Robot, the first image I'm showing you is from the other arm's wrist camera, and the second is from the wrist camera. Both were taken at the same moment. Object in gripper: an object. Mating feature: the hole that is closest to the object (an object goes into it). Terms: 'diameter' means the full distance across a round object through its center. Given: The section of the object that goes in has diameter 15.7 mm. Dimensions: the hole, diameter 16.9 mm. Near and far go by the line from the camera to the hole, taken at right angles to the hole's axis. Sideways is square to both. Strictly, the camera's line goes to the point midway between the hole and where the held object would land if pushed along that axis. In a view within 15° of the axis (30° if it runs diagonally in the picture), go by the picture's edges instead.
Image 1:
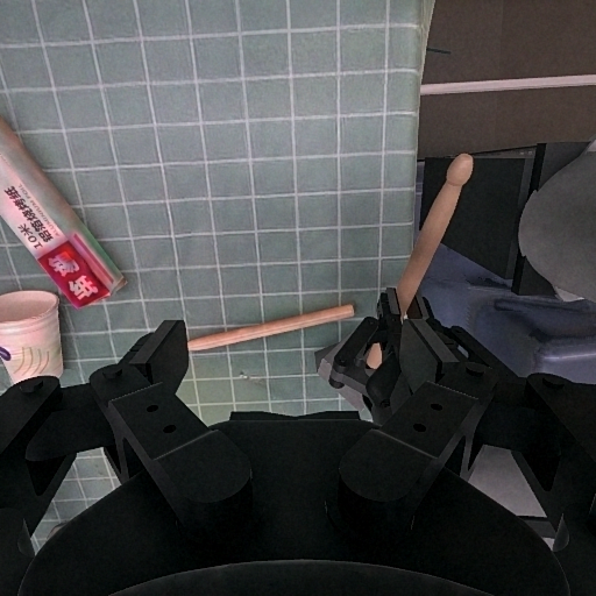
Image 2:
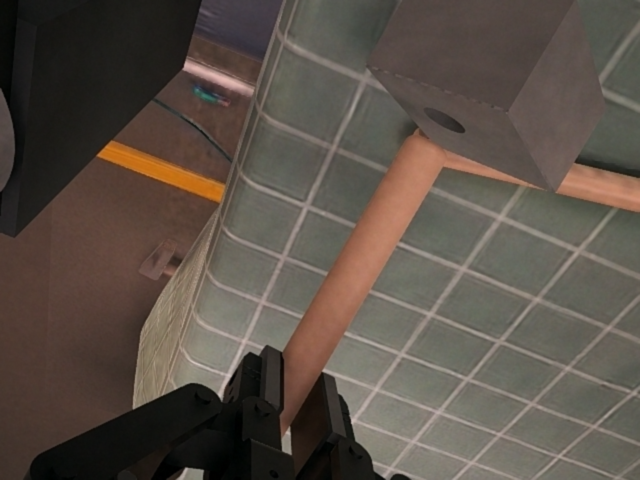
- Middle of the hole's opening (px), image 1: (368, 362)
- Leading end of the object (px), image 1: (373, 363)
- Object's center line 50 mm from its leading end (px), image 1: (385, 335)
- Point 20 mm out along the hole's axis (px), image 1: (373, 353)
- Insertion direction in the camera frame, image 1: [-0.12, 0.61, 0.79]
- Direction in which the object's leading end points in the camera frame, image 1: [-0.10, 0.67, 0.74]
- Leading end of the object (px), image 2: (430, 142)
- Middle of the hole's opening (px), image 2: (444, 120)
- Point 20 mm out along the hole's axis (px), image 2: (415, 169)
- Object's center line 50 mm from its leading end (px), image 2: (357, 267)
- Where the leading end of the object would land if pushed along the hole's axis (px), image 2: (446, 115)
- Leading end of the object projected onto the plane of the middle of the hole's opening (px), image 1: (370, 368)

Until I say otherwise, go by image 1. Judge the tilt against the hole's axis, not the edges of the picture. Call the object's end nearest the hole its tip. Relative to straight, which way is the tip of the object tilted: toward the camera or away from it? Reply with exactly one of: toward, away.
toward

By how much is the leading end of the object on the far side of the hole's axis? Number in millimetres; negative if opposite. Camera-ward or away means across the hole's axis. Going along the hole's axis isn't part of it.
-5

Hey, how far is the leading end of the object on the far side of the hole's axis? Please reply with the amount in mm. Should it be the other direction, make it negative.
-5

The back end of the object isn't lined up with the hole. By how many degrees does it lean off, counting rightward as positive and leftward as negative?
-4°

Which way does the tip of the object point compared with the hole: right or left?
Right

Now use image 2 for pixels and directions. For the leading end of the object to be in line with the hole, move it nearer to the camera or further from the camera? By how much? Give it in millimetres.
Further, 7 mm
